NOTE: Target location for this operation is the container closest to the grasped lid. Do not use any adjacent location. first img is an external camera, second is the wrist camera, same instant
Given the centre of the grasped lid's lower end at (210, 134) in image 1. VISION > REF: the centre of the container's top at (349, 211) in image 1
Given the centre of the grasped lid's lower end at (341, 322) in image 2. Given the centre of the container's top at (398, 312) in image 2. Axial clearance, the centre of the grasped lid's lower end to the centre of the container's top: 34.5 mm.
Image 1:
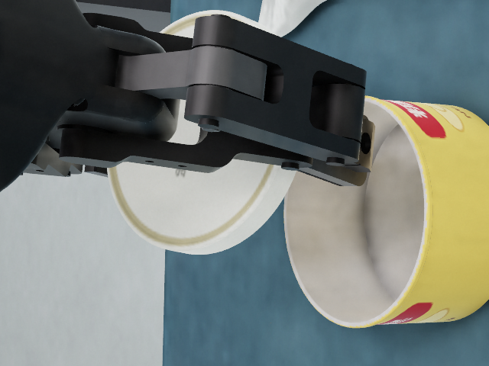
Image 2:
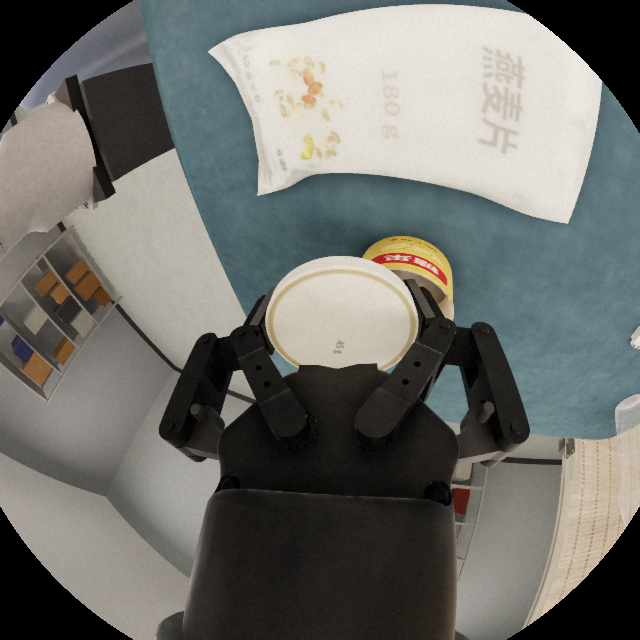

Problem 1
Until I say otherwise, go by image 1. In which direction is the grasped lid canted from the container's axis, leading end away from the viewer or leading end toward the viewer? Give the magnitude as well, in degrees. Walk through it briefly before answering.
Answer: Leading end at (210, 134)
10 mm back along its center line: (189, 128)
If it were straight, that would be at (183, 133)
The difference has a component of 4.4 px toward the viewer
At about 1.67 px/mm, that's 4.4 / 1.67 = 2.6 mm
Its tail end leans asin(2.6 / 10) = 15° that way, so its leading end points away from the viewer
Answer: Away, 15°
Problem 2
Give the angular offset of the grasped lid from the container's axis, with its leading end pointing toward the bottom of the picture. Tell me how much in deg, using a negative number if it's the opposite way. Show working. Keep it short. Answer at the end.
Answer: Leading end at (210, 134)
10 mm back along its center line: (189, 128)
If it were straight, that would be at (183, 133)
The difference has a component of 5.1 px toward the top of the picture
At about 3.26 px/mm, that's 5.1 / 3.26 = 1.6 mm
Its tail end leans asin(1.6 / 10) = 9° that way, so its leading end points toward the bottom of the picture
Answer: 9
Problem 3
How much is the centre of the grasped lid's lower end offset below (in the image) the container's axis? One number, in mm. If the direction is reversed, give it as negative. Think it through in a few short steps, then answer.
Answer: Leading end at (210, 134), container at (349, 211)
Gap along the axis ≈ 34.5 mm
Pushed straight on, it lands at (300, 140)
Its miss has a component of 69.3 px toward the top of the picture
Scale that way ≈ 3.15 px/mm
Offset = 69.3 / 3.15 = 22.0 mm
Answer: -22.0
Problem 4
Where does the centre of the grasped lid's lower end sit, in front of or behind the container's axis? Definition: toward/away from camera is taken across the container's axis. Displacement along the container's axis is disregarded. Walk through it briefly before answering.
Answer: Image 1: leading end at (210, 134), container at (349, 211)
Image 2: leading end at (341, 322), container at (398, 312)
Let g be the gap along the axis, d the offset away from image 1's camera, and s the offset downward in image 1
s ≈ -22.0 mm
In image 1 it looks 43.6 mm out along the axis: 0.79 g + 0.62 d + 0.02 s = 43.6
In image 2 it looks -27.3 mm across the axis (right is positive): -1.0 d = -27.3
Solving: g = 34.3 mm, d = 27.3 mm
Answer: Behind
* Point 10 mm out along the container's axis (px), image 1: (323, 210)
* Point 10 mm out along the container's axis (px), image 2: (396, 324)
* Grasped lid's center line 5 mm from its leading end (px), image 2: (341, 328)
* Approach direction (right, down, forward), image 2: [0.34, -0.74, 0.58]
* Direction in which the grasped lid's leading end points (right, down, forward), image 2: [0.09, -0.66, 0.75]
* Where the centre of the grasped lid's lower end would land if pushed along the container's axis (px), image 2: (358, 279)
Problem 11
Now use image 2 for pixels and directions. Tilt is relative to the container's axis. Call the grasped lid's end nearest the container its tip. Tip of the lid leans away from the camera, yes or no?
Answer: Yes
